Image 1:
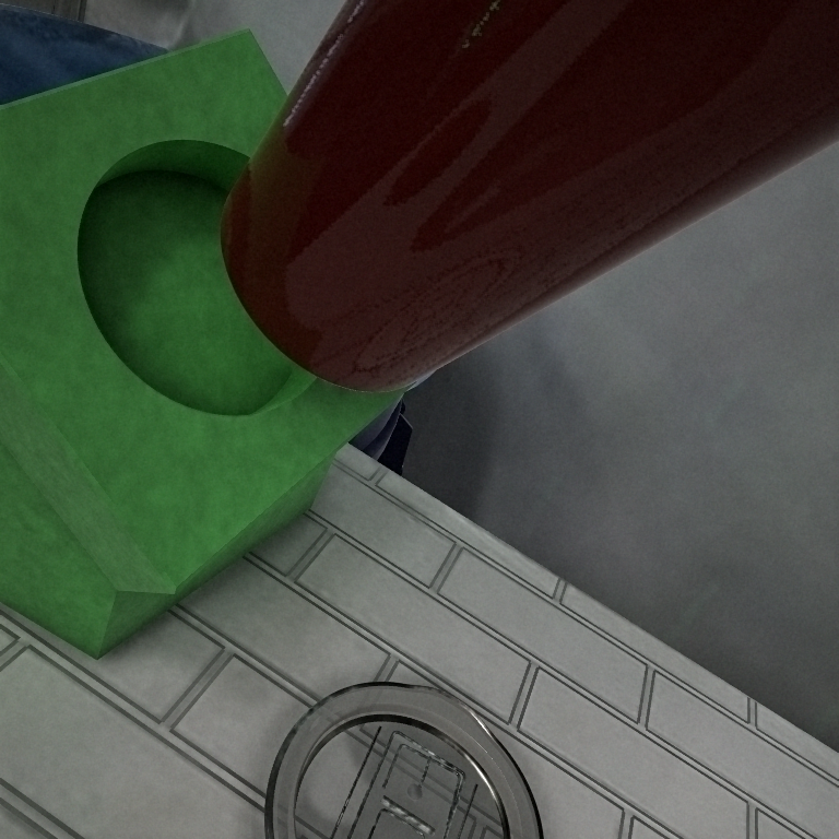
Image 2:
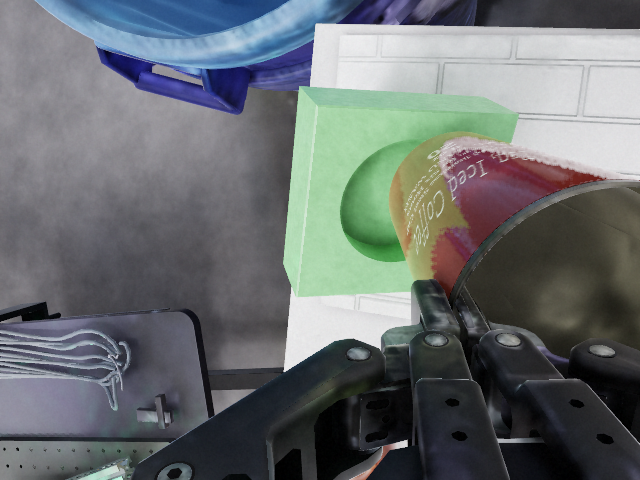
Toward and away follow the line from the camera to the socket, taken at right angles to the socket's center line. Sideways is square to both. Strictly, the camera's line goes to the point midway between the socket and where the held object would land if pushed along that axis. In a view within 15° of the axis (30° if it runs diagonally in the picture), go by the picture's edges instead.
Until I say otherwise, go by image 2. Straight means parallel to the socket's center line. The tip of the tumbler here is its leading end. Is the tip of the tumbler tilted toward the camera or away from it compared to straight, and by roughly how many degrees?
Away from the camera, 14°

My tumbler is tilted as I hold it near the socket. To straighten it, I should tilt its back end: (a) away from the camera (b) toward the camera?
a

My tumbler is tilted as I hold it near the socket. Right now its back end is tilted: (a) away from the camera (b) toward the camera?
b

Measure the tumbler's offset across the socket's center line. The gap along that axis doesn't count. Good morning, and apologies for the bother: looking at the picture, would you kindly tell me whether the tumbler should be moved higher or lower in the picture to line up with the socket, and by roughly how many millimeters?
Lower, by 21 mm

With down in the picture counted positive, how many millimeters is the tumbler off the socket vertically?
-21 mm

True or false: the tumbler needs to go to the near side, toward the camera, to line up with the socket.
True

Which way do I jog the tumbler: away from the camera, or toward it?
toward

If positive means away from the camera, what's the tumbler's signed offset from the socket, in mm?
+2 mm
